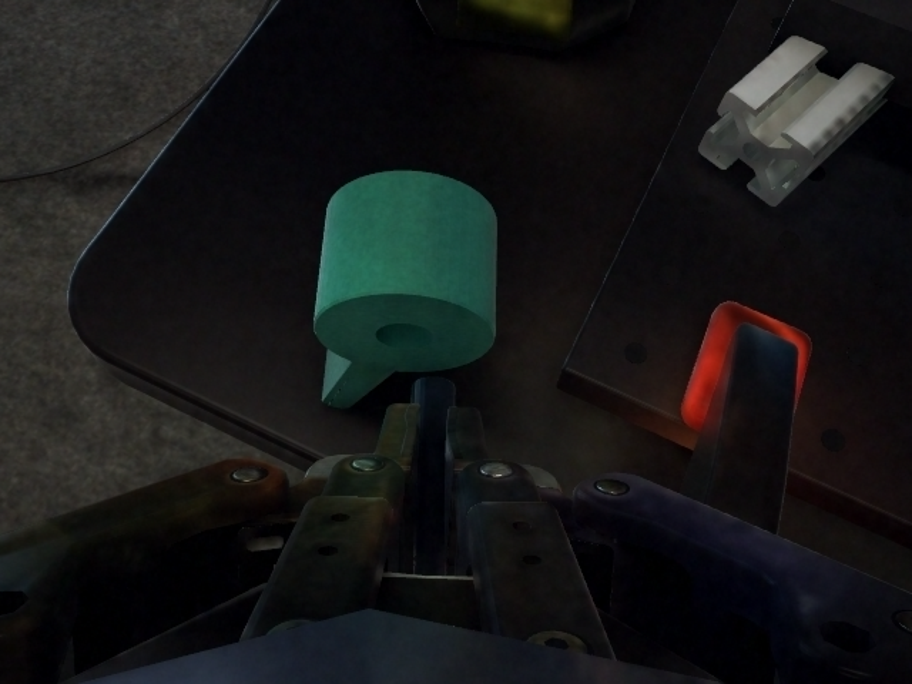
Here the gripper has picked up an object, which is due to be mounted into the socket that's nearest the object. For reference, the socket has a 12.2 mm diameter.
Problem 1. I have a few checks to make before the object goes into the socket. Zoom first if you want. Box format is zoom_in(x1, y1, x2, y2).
zoom_in(290, 240, 590, 540)
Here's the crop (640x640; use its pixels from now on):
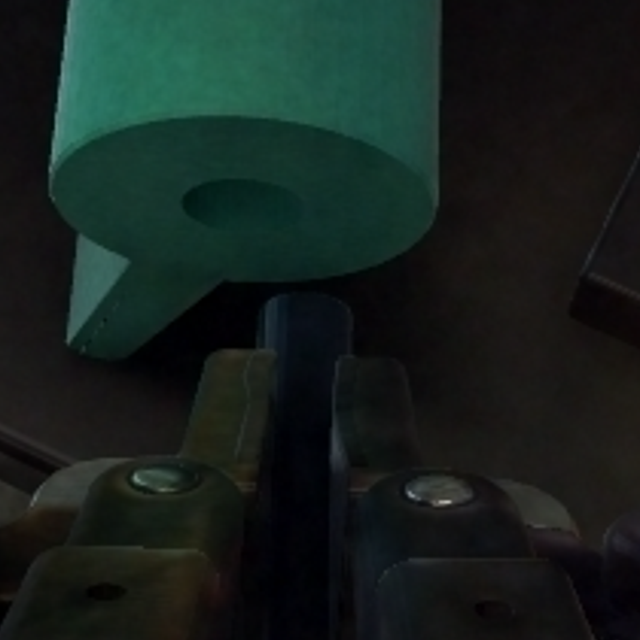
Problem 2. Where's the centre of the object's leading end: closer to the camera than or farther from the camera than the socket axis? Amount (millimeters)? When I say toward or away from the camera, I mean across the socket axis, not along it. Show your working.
Leading end at (305,312), socket at (243,206)
Gap along the axis ≈ 2.8 mm
Pushed straight in, it lands at (306,288)
Its miss has a component of 77.9 px farther from the camera
Scale that way ≈ 3.98 px/mm
Offset = 77.9 / 3.98 = 19.6 mm
Final answer: 19.6 mm farther
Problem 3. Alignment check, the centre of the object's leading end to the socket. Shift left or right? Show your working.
Leading end at (305,312), socket at (243,206)
Gap along the axis ≈ 2.8 mm
Pushed straight in, it lands at (306,288)
Its miss has a component of 67.4 px right
Scale that way ≈ 9.73 px/mm
Offset = 67.4 / 9.73 = 6.9 mm
Final answer: Left
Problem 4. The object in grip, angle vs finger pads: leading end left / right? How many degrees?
0 degrees
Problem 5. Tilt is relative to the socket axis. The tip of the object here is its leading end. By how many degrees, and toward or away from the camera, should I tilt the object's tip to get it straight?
6 degrees, toward the camera.
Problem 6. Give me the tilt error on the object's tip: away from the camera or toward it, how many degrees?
Away from the camera, 6°
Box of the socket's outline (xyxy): [181, 179, 305, 232]
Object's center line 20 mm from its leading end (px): (299,485)
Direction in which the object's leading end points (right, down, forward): [0.02, -0.85, 0.52]
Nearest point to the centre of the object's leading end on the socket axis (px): (241,232)
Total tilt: 6 degrees
